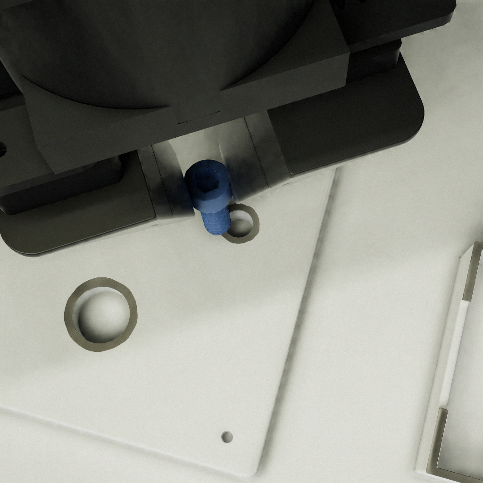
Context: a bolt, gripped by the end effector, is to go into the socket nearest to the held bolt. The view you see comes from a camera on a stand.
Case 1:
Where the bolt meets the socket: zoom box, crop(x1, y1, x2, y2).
crop(150, 190, 260, 300)
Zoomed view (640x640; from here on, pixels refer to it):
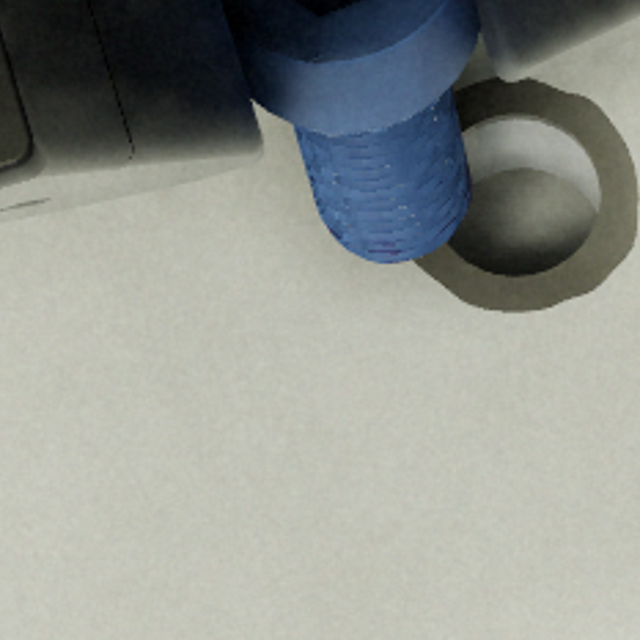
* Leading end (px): x=393, y=190
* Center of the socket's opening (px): x=515, y=194
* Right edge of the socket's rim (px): x=599, y=180
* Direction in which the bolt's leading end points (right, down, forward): [0.07, 0.39, 0.92]
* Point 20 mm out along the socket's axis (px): x=500, y=76
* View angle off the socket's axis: 17°
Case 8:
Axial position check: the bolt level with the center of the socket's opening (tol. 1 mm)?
Yes
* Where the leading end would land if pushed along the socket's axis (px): x=394, y=196
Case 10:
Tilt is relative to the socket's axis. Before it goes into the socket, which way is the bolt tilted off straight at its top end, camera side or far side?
Far side
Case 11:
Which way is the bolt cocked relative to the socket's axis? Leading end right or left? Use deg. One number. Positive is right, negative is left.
+1
